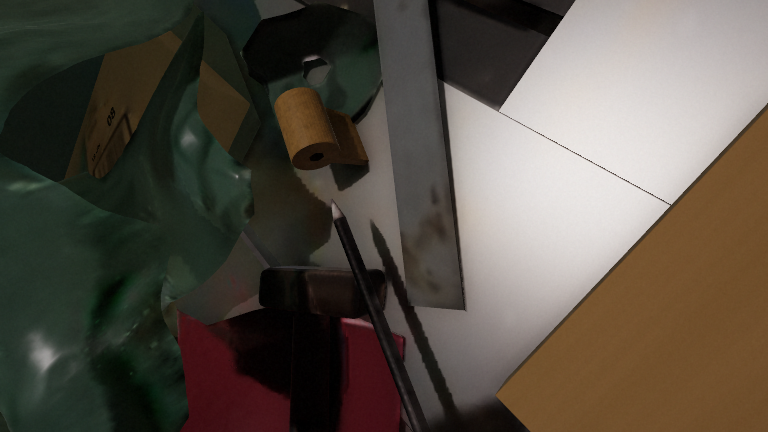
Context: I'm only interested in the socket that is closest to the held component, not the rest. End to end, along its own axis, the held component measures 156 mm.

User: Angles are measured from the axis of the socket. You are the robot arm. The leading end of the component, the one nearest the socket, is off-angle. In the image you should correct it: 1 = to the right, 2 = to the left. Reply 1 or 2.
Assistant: 1

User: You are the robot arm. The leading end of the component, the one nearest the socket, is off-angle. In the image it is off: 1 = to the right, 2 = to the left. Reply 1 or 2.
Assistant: 2

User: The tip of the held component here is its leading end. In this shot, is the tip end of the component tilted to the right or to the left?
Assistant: It's tilted to the left.
